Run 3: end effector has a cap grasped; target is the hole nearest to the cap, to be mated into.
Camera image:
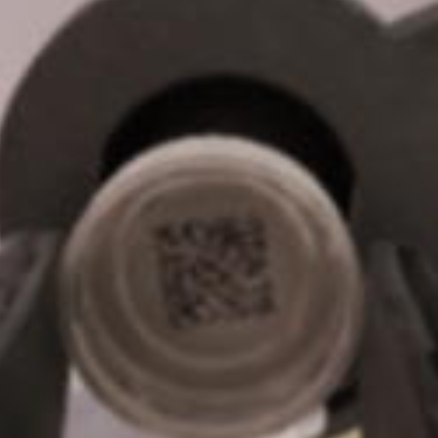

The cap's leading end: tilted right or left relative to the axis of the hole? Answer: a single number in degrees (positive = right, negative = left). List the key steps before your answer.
Leading end at (214, 268)
10 mm back along its center line: (212, 295)
If it were straight, that would be at (211, 300)
The difference has a component of 0.1 px right
At about 9.96 px/mm, that's 0.1 / 9.96 = 0.0 mm
Its rear end leans asin(0.0 / 10) = 0° that way
Answer: 0
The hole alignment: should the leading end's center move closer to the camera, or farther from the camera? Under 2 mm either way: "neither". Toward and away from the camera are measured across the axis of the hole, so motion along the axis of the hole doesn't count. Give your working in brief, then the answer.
Leading end at (214, 268), hole at (224, 206)
Gap along the axis ≈ 23.2 mm
Pushed straight in, it lands at (221, 207)
Its miss has a component of 1.4 px farther from the camera
Scale that way ≈ 7.91 px/mm
Offset = 1.4 / 7.91 = 0.2 mm
Answer: neither
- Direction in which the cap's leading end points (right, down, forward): [-0.03, -0.32, 0.95]
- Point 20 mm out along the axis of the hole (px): (219, 258)
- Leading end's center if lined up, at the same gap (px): (218, 267)
